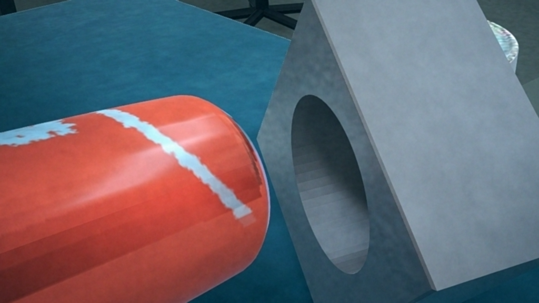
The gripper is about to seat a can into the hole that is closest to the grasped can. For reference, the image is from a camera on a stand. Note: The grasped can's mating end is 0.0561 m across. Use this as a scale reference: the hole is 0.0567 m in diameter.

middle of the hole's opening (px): (325, 184)
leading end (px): (213, 181)
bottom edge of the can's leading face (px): (240, 261)
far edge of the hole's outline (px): (298, 189)
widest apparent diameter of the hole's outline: 185 px
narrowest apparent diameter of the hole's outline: 64 px
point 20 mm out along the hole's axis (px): (265, 200)
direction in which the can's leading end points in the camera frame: [0.71, -0.25, 0.66]
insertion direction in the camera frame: [0.93, -0.22, 0.28]
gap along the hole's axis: 34 mm
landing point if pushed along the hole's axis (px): (319, 155)

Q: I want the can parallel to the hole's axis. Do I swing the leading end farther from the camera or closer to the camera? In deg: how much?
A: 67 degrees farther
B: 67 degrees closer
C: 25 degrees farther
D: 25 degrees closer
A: D

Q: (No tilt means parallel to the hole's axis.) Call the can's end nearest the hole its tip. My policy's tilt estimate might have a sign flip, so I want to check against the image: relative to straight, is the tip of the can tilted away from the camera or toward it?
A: The tip is tilted away from the camera.
